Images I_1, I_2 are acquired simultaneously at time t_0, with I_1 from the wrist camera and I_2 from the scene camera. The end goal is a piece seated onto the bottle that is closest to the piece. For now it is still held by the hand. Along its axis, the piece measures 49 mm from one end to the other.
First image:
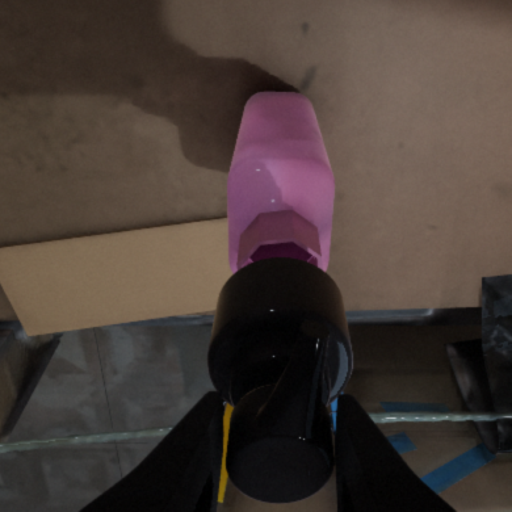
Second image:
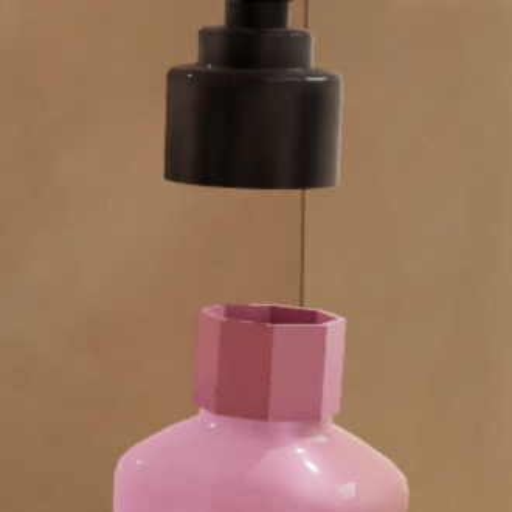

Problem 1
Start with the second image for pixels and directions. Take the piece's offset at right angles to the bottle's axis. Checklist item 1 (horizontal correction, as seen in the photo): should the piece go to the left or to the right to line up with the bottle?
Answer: Right
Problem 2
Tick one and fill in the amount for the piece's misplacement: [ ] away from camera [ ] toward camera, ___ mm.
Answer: Away from camera, 2.7 mm
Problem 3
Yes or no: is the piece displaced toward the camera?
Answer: No
